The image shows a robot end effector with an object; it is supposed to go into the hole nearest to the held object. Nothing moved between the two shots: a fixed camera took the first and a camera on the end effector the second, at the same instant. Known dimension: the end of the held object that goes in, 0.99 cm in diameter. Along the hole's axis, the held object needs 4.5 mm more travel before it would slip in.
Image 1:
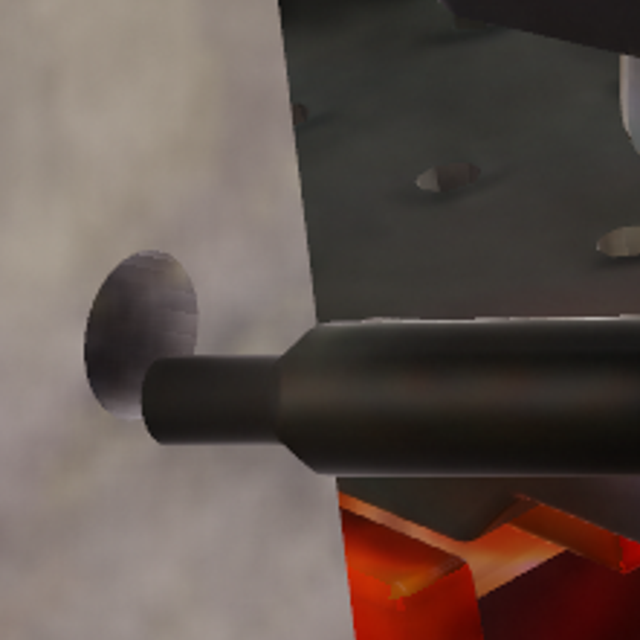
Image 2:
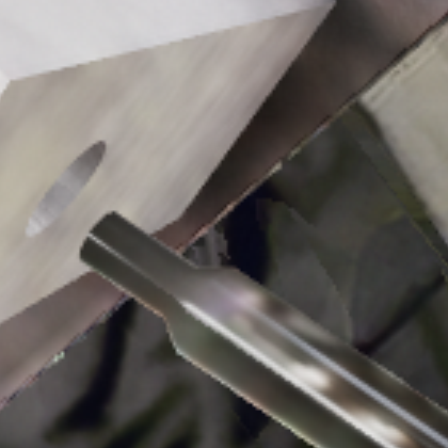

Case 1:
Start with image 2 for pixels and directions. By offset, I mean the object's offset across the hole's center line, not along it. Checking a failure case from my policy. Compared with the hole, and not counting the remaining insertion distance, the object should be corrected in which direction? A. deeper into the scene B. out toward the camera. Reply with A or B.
B
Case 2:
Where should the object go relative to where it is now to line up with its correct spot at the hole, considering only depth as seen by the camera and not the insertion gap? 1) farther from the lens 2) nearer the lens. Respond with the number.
2
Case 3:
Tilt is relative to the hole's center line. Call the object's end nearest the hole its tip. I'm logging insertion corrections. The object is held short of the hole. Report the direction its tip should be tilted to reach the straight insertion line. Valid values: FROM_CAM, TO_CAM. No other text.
TO_CAM
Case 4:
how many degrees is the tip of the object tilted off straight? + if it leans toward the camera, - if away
-10°
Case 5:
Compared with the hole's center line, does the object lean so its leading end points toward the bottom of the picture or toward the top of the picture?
Down
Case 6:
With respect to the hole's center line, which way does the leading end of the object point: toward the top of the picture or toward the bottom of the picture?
Down
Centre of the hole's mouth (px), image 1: [141, 335]
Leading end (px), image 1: [167, 400]
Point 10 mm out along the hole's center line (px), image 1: [254, 358]
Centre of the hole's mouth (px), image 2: [67, 188]
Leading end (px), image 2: [99, 236]
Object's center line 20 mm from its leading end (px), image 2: [264, 349]
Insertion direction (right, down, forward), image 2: [-0.77, -0.62, -0.11]
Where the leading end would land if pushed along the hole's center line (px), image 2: [61, 207]
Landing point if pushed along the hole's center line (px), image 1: [116, 389]
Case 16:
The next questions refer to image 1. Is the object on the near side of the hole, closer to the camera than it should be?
Yes
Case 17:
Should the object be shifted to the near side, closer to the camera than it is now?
No
